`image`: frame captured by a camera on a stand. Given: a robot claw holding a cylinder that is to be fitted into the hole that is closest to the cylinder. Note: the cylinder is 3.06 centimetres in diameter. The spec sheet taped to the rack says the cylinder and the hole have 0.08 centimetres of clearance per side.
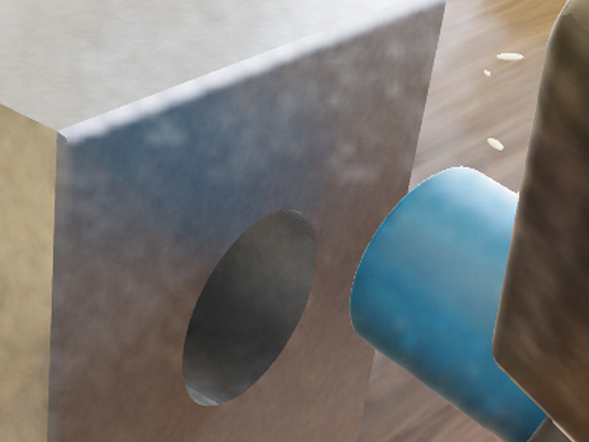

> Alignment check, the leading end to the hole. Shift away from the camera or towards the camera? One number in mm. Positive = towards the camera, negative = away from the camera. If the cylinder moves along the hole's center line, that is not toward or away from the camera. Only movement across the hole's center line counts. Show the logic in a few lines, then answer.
Leading end at (417, 254), hole at (252, 309)
Gap along the axis ≈ 15.1 mm
Pushed straight in, it lands at (336, 217)
Its miss has a component of 34.2 px away from the camera
Scale that way ≈ 2.98 px/mm
Offset = 34.2 / 2.98 = 11.5 mm
Answer: 11.5
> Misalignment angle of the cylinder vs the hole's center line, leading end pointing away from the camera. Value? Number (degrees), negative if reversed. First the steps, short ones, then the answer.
Leading end at (417, 254)
10 mm back along its center line: (467, 288)
If it were straight, that would be at (474, 281)
The difference has a component of 2.2 px towards the camera
At about 2.31 px/mm, that's 2.2 / 2.31 = 1.0 mm
Its rear end leans asin(1.0 / 10) = 6° that way, so its leading end points away from the camera
Answer: 6
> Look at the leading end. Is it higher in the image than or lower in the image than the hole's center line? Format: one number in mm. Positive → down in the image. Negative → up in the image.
-18.3
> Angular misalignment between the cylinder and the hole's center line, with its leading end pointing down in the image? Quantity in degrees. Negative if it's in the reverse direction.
-8
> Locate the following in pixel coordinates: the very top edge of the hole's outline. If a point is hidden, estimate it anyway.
(300, 212)
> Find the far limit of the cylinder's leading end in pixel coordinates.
(454, 279)
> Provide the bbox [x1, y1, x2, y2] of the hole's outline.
[182, 209, 316, 405]
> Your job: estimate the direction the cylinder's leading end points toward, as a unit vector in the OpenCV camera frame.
[-0.68, -0.52, 0.52]
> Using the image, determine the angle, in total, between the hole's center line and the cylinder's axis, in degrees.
10
